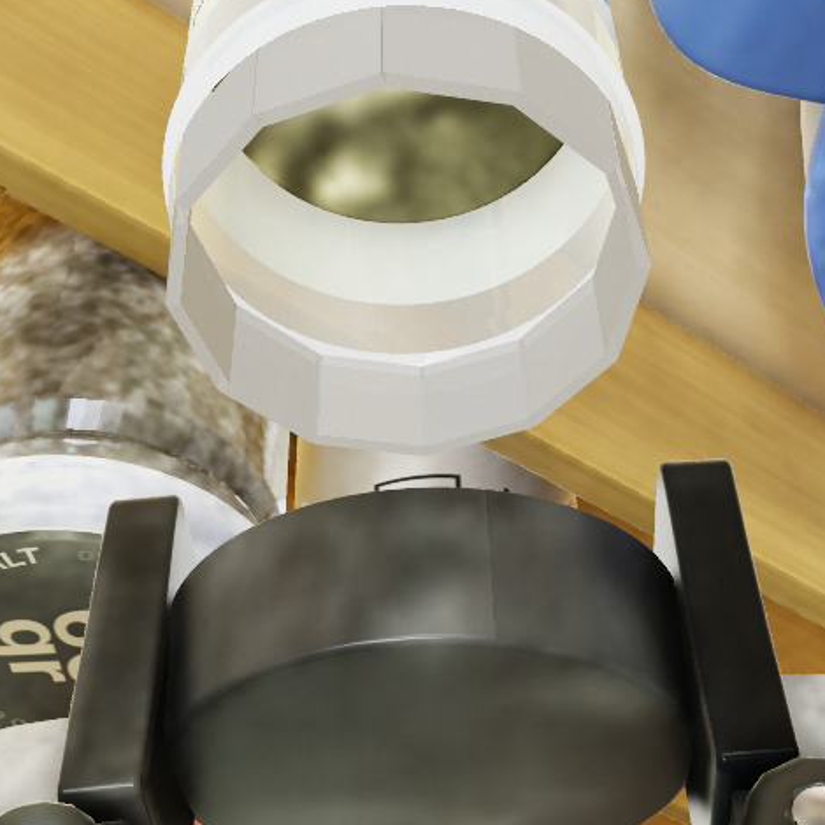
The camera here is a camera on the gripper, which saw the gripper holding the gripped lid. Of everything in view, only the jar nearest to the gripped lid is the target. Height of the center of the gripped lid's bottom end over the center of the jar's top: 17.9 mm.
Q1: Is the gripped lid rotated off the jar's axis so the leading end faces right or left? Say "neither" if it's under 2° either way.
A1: neither

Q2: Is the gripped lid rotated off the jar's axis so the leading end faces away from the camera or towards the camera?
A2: towards

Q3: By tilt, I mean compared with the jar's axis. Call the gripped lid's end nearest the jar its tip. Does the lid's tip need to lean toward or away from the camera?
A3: It needs to lean away from the camera.

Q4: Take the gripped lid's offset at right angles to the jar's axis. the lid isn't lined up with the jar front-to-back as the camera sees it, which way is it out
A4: back, away from the camera

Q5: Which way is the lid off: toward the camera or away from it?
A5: Away from the camera, 29.9 mm.

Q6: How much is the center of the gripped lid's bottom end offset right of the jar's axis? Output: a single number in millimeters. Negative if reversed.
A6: 0.9

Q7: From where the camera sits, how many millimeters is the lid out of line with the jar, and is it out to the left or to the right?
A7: 0.9 mm, to the right

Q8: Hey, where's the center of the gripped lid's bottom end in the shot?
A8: [424, 635]

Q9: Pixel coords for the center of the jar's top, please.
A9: [405, 285]

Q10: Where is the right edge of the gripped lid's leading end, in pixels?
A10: [683, 626]

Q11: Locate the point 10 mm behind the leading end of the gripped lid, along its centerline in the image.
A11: [428, 725]

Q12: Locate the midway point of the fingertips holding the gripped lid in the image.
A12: [420, 524]

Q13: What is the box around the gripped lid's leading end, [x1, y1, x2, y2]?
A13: [167, 484, 682, 750]

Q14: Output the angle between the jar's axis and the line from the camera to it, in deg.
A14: 39

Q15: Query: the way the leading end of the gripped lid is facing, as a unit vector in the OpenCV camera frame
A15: [-0.02, -0.82, 0.57]

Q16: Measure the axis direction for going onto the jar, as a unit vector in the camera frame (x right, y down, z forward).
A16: [-0.01, -0.74, 0.67]

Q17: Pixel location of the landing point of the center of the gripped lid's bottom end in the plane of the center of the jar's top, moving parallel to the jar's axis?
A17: [420, 503]

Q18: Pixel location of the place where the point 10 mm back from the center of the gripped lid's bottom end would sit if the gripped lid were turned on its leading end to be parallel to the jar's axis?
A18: [427, 717]
